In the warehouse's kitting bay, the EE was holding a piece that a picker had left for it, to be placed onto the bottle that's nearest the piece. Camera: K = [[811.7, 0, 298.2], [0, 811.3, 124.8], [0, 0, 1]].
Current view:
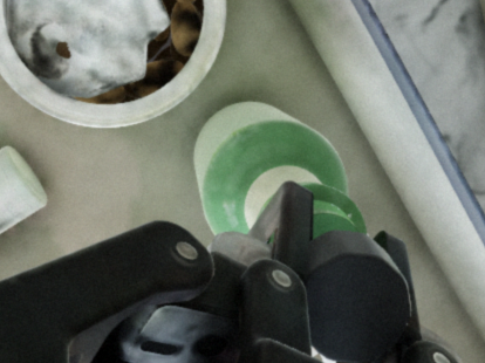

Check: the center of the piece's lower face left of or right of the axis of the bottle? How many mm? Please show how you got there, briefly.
Leading end at (340, 281), bottle at (323, 257)
Gap along the axis ≈ 14.6 mm
Pushed straight on, it lands at (327, 263)
Its miss has a component of 4.5 px right
Scale that way ≈ 4.38 px/mm
Offset = 4.5 / 4.38 = 1.0 mm
=> right, 1.0 mm
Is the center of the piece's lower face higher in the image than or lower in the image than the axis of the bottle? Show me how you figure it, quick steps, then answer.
Leading end at (340, 281), bottle at (323, 257)
Gap along the axis ≈ 14.6 mm
Pushed straight on, it lands at (327, 263)
Its miss has a component of 6.3 px down in the image
Scale that way ≈ 4.37 px/mm
Offset = 6.3 / 4.37 = 1.4 mm
=> lower
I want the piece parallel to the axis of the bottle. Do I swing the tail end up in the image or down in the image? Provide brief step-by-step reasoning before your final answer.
Leading end at (340, 281)
10 mm back along its center line: (348, 300)
If it were straight, that would be at (351, 295)
The difference has a component of 4.7 px down in the image
At about 5.01 px/mm, that's 4.7 / 5.01 = 0.9 mm
Its tail end leans asin(0.9 / 10) = 5° that way, so its leading end points up in the image
=> up
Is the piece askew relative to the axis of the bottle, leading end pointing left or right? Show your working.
Leading end at (340, 281)
10 mm back along its center line: (348, 300)
If it were straight, that would be at (351, 295)
The difference has a component of 2.4 px left
At about 5.03 px/mm, that's 2.4 / 5.03 = 0.5 mm
Its tail end leans asin(0.5 / 10) = 3° that way, so its leading end points right
=> right
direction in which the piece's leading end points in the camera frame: [-0.11, -0.18, 0.98]
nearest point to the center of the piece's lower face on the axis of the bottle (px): (336, 274)
